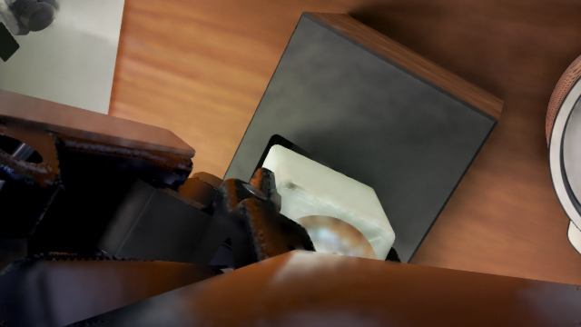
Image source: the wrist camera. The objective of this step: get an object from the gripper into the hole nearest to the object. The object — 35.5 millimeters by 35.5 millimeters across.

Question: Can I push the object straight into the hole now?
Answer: No. Tilt the object's rear end 21° left and 6° down in the image, pivoting on its leading end. Twist it 3° clockwise, as seen from its rear end. Shift the object 4.5 mm left. Then guide it straight in.
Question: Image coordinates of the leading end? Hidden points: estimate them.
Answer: (301, 217)
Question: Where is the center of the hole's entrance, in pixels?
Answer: (297, 209)
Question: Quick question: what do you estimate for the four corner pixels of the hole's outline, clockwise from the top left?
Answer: (273, 131), (375, 192), (320, 286), (226, 226)
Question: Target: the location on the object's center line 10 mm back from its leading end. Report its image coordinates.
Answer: (302, 223)
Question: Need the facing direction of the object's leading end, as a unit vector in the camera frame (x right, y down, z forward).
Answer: [-0.04, -0.11, 0.99]
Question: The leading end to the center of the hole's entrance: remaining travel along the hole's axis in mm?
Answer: 9.7 mm
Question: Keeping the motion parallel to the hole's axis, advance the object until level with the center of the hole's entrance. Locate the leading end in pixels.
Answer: (310, 209)
